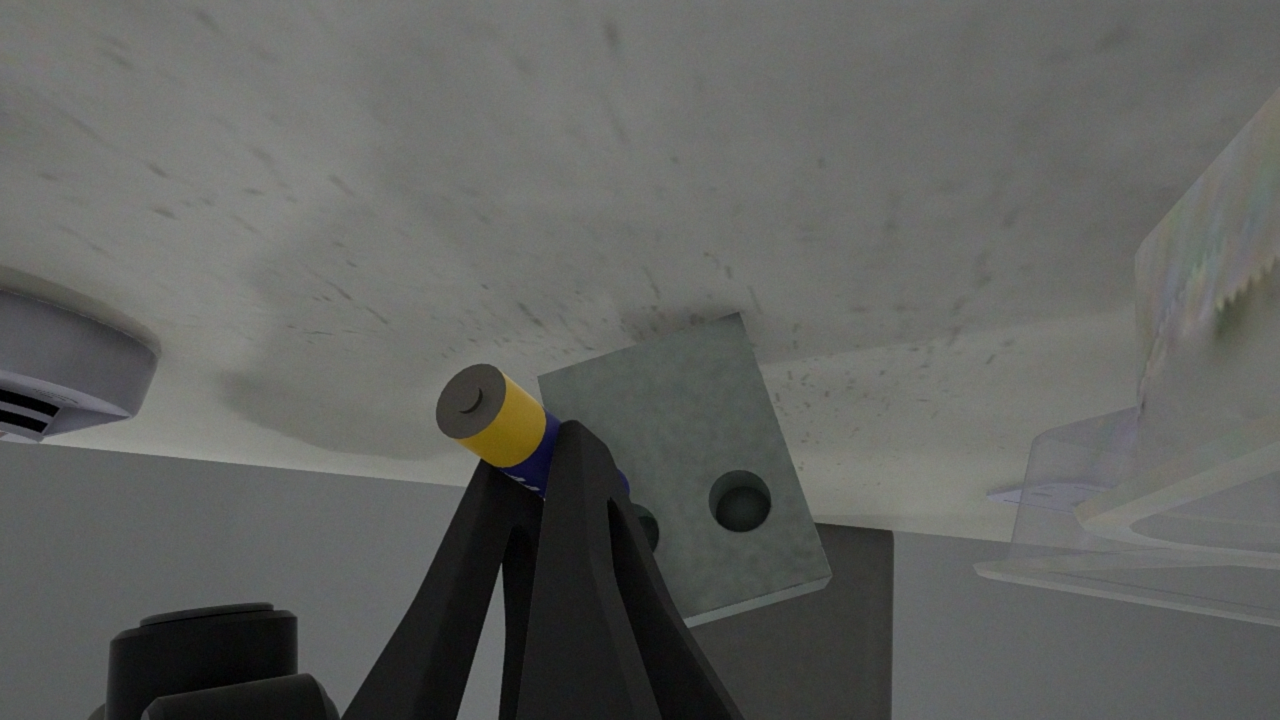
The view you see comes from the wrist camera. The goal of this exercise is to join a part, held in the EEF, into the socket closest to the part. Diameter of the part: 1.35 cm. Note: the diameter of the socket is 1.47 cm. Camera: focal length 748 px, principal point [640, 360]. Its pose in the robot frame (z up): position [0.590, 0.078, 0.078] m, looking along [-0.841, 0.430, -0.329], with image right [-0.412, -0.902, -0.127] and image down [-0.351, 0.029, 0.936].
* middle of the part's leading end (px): [601, 496]
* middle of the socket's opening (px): [628, 534]
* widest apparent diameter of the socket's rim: 64 px
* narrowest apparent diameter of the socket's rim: 60 px
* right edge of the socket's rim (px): [659, 533]
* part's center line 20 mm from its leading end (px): [555, 463]
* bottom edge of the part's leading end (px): [598, 527]
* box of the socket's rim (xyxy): [598, 503, 659, 566]
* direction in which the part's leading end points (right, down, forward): [0.40, 0.47, 0.79]
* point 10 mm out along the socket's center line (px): [619, 528]
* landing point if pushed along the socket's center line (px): [621, 512]
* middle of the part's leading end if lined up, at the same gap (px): [608, 520]

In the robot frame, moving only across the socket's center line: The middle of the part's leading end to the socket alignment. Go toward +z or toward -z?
+z

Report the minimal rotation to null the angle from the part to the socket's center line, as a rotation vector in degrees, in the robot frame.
[-2, -7, -14]

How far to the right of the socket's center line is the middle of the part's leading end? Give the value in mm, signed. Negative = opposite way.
-1.7

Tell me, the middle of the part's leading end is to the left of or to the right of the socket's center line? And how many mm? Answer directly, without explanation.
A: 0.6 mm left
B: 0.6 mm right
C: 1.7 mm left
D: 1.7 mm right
C

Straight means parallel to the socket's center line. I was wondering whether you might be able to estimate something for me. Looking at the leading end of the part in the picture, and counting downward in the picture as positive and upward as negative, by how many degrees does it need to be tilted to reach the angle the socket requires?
-9.1°

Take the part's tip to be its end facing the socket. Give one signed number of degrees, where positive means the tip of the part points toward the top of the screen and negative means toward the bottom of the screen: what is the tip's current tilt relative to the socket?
-9.1

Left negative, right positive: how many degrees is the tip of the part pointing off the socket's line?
13.2°

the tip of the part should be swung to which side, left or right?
left

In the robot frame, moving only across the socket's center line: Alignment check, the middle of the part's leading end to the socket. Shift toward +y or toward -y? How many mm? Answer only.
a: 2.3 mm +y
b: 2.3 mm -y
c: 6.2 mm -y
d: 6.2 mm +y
b

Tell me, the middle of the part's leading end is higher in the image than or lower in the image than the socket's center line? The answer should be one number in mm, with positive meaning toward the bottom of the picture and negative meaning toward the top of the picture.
-5.1

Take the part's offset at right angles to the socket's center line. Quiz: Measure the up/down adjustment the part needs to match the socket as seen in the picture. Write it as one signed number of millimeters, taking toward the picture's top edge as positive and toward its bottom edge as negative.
-5.1 mm
